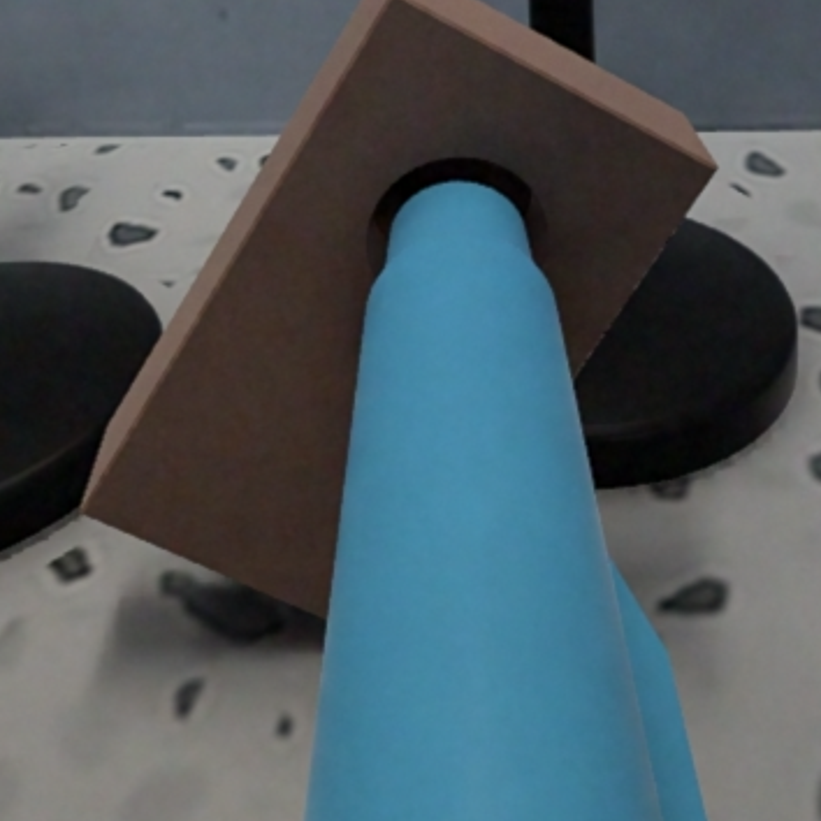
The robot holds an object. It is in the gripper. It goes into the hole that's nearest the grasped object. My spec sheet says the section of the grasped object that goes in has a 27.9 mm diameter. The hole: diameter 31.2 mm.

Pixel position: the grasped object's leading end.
[457, 236]

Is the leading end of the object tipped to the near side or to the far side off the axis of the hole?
Near side

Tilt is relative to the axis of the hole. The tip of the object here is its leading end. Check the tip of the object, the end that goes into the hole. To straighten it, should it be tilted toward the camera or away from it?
Away from it

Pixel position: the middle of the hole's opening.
[457, 241]

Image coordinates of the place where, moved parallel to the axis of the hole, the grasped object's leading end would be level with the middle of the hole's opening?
[457, 232]

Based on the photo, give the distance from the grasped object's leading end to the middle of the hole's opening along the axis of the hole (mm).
1.2 mm

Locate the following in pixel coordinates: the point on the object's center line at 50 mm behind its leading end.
[467, 456]

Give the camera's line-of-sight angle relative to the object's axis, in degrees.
34°

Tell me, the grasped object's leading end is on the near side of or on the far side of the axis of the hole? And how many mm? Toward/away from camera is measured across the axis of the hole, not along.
Near side, 1.7 mm

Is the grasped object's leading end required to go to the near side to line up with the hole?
No
